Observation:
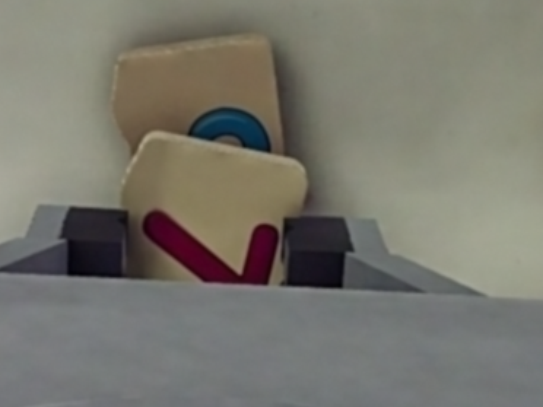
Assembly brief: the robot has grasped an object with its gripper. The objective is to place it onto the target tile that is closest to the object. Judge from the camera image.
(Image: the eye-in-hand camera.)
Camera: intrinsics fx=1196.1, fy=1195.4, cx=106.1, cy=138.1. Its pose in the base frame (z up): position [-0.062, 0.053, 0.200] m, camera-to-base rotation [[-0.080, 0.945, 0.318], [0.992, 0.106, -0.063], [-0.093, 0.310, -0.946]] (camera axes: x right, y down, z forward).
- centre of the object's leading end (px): (197, 248)
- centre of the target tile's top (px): (200, 149)
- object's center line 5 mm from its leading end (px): (197, 257)
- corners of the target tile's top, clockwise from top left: (102, 59), (271, 36), (295, 237), (134, 255)
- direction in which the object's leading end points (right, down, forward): [0.08, -0.20, 0.98]
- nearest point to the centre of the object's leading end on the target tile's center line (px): (198, 179)
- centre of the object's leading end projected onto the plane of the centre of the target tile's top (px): (199, 214)
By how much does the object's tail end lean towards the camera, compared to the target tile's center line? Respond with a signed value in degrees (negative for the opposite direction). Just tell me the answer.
6
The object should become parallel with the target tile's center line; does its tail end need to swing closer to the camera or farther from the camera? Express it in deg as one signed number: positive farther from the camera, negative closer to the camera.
6
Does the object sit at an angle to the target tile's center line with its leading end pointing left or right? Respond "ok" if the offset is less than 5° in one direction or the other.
ok
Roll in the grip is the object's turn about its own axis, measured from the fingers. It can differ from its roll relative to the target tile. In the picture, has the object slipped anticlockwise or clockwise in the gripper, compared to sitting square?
clockwise
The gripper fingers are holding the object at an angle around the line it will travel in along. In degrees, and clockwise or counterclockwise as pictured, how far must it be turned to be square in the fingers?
10 degrees, counterclockwise
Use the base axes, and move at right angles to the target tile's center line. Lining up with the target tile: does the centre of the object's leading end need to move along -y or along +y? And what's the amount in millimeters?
-y, 1.1 mm
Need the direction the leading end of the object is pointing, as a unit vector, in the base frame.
[0.11, 0.00, -0.99]
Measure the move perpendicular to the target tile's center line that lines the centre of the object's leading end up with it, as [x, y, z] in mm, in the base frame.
[-11.8, -1.1, 0.0]
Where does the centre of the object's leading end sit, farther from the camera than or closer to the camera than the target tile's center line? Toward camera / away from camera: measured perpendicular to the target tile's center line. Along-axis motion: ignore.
farther
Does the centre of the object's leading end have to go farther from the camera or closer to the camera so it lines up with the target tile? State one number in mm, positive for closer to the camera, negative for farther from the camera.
11.8
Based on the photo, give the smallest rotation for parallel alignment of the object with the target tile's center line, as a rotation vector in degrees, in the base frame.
[0, 6, 0]
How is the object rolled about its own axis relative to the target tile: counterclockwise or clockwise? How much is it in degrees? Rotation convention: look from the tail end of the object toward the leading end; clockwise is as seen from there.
clockwise, 20°
